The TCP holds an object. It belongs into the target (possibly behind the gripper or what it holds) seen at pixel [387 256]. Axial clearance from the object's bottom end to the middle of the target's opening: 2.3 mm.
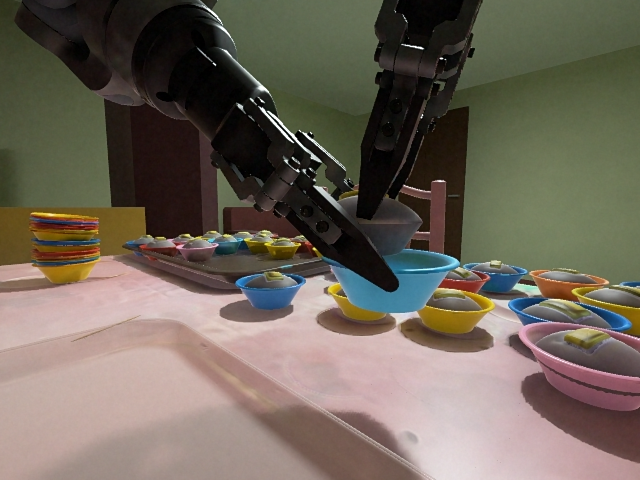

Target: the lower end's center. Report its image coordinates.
(365, 251)
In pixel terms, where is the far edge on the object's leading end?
(366, 247)
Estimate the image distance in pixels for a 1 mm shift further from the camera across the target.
0.3
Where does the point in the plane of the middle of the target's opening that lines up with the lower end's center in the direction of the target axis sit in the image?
(365, 255)
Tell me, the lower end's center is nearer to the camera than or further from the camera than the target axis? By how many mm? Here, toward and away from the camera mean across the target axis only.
Hard to tell from this view: somewhere between 3.0 mm nearer and 13.0 mm further. I'd look again from closer, or from another side.
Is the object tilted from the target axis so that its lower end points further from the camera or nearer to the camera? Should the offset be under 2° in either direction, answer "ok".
ok
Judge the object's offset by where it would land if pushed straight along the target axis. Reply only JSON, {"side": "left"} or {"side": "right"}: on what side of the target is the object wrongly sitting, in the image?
{"side": "left"}
